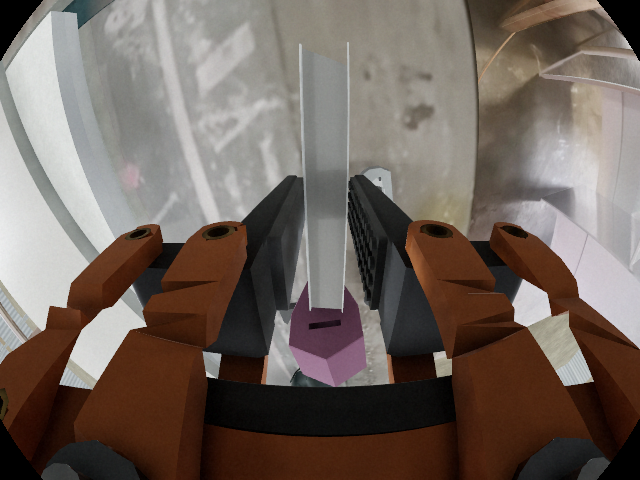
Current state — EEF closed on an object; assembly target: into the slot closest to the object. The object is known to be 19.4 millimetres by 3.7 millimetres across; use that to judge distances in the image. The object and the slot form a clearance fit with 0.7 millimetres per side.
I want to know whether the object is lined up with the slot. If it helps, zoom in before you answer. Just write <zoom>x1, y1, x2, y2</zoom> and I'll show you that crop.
<zoom>250, 230, 400, 380</zoom>
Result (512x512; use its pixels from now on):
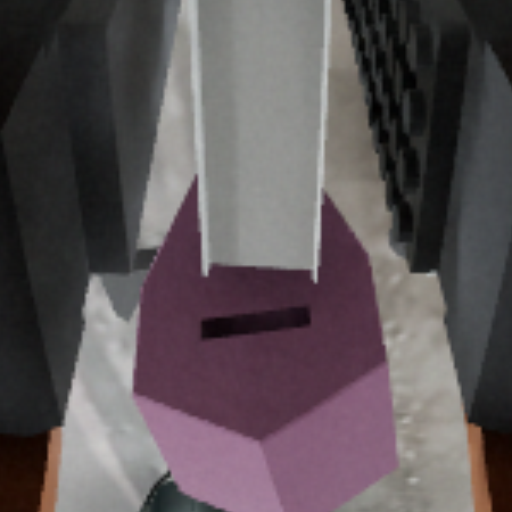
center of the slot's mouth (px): [254, 322]
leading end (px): [260, 271]
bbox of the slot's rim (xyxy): [200, 305, 311, 340]
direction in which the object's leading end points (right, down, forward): [0.02, 0.87, 0.49]
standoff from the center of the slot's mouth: 16.1 mm
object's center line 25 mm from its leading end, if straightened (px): [233, 163]
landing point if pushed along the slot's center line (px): [275, 327]

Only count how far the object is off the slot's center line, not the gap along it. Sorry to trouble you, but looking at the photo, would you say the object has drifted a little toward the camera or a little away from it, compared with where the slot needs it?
toward

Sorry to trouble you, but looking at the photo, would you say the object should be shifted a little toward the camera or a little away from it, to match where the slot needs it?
away

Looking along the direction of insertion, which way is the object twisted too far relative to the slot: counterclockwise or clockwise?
clockwise

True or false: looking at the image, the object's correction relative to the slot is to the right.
False

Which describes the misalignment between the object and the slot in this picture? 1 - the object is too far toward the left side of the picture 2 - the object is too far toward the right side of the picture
2

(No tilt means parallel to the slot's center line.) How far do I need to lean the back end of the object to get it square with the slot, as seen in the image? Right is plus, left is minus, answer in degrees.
-10.1°
